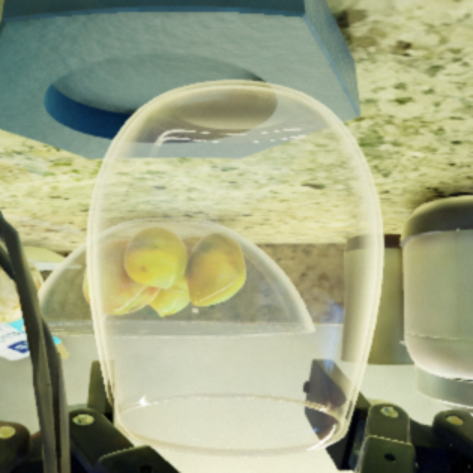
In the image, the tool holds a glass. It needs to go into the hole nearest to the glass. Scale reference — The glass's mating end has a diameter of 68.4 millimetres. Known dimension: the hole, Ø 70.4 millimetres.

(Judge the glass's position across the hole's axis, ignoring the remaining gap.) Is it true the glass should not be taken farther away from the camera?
No
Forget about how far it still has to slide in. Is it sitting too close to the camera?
Yes
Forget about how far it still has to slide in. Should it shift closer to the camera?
No
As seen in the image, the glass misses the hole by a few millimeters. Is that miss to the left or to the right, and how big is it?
To the right, 21.9 mm
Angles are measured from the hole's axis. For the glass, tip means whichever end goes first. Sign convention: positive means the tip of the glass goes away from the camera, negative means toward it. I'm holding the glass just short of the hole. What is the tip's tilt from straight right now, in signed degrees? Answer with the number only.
-2
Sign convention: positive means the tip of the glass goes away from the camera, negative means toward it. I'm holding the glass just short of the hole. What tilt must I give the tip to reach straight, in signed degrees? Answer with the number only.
2
